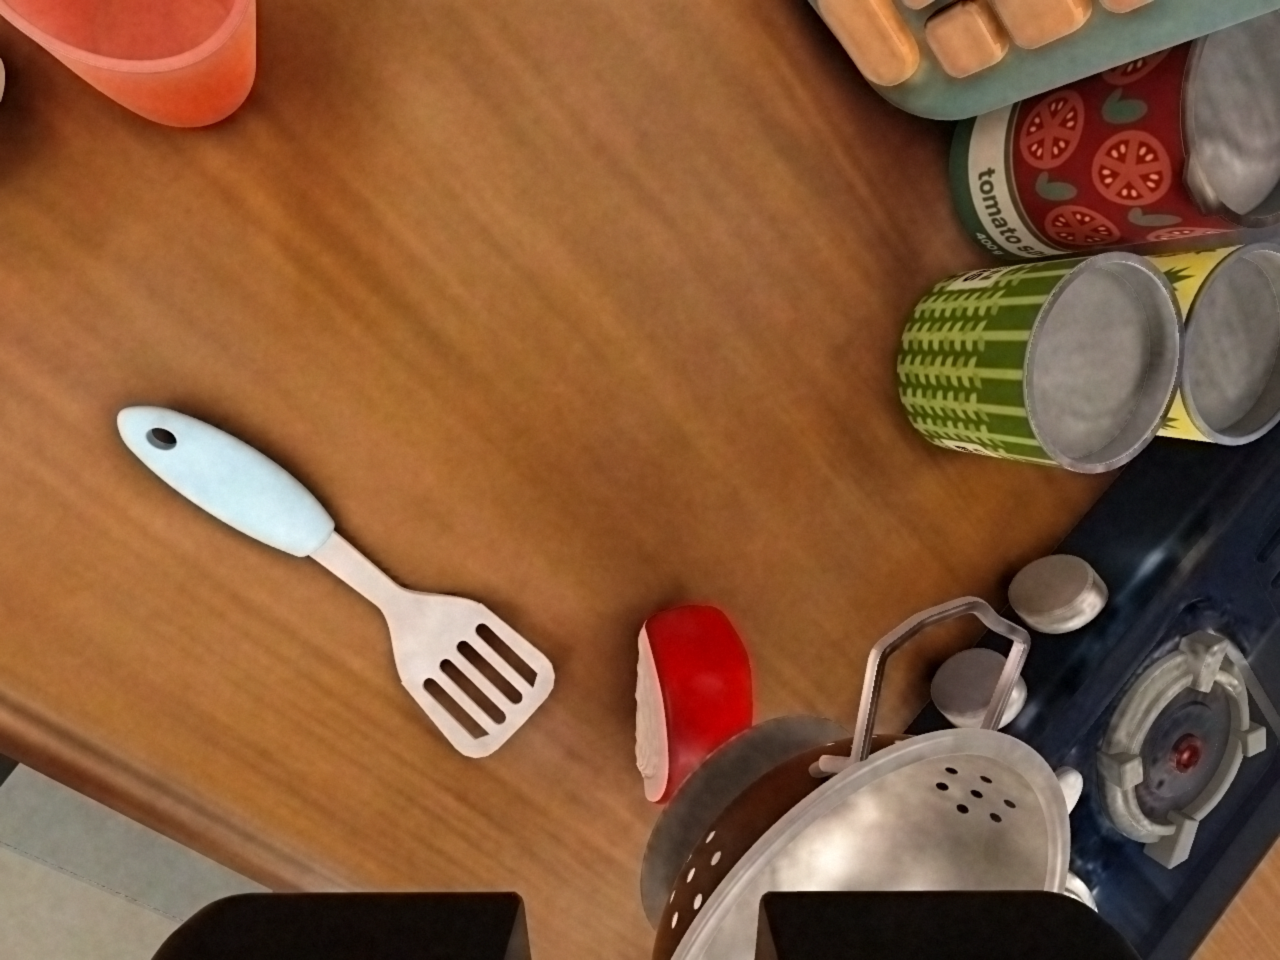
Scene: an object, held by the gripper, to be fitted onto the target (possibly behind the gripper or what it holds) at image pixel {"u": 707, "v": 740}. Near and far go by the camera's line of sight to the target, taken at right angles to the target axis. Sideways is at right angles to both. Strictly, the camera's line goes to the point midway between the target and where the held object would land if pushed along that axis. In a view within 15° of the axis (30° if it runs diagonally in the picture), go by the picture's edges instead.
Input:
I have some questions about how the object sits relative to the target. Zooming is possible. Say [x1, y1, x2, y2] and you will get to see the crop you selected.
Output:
[560, 590, 930, 960]
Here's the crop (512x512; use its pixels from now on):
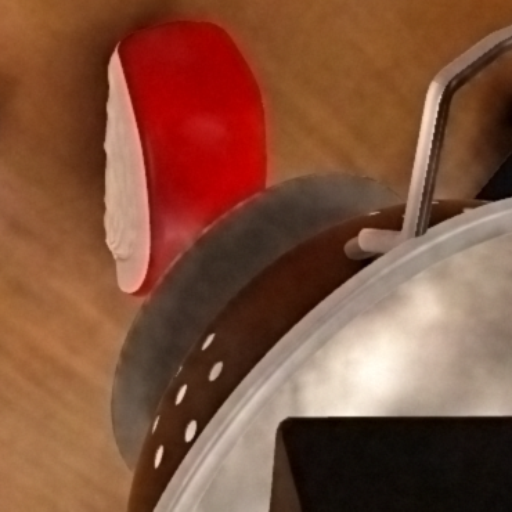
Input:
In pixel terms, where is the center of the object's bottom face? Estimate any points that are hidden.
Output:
(277, 338)
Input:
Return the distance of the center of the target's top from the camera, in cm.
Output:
21.5 cm
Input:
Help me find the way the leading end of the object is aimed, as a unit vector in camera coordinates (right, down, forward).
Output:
[-0.43, -0.26, 0.86]
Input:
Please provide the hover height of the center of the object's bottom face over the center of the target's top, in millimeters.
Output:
38.8 mm
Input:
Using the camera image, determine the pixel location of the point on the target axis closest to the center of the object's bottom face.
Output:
(308, 327)
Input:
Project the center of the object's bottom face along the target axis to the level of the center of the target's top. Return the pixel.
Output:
(177, 216)
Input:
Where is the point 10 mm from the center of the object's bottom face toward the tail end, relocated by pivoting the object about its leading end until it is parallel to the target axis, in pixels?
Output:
(310, 378)
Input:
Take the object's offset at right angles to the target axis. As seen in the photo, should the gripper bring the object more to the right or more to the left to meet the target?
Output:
It should bring it more to the right.
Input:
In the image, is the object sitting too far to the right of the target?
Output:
No
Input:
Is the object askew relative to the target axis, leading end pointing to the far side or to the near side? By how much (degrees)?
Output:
near side, 7°
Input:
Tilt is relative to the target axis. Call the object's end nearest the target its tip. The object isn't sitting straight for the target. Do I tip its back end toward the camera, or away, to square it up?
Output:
Toward
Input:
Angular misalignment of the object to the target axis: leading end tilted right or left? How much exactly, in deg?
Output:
left, 1°
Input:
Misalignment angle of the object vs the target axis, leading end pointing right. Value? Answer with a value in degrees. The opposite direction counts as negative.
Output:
-1
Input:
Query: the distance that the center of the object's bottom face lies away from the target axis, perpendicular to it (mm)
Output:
5.8 mm
